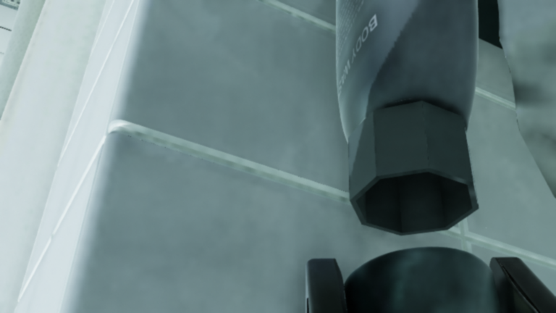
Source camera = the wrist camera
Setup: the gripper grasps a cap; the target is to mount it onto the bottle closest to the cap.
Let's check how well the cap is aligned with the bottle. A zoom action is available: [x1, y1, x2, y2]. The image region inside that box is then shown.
[290, 93, 510, 313]
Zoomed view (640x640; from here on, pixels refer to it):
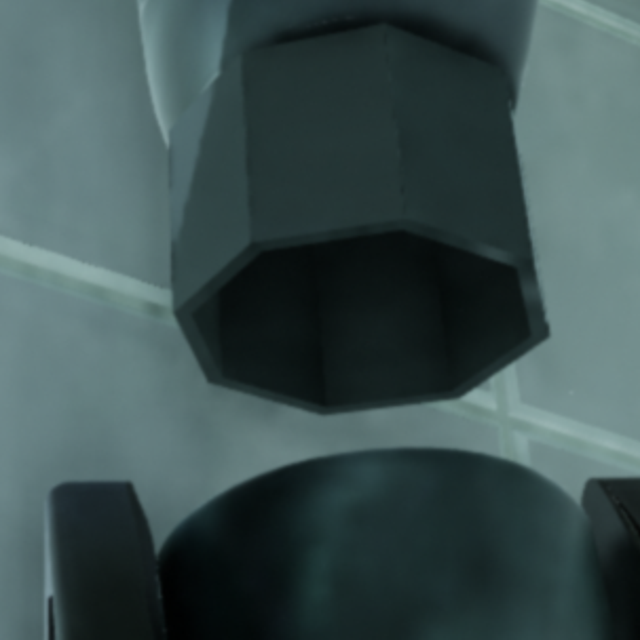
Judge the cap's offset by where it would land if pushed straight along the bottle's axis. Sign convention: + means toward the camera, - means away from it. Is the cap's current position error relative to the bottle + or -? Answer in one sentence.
The error is -.
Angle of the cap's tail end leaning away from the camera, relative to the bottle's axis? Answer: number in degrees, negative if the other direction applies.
0
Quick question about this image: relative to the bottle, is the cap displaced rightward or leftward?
It's displaced leftward.
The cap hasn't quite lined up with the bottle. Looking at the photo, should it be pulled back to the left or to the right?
It should be pulled back to the right.
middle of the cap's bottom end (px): (365, 541)
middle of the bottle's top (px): (363, 325)
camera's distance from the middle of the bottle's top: 16.0 cm
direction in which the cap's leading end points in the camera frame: [-0.01, -0.81, 0.59]
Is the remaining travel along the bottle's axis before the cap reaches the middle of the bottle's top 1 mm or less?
no
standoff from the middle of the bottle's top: 14.8 mm
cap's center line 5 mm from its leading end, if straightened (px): (370, 597)
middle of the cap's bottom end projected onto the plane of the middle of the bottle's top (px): (352, 386)
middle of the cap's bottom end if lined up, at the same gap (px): (379, 486)
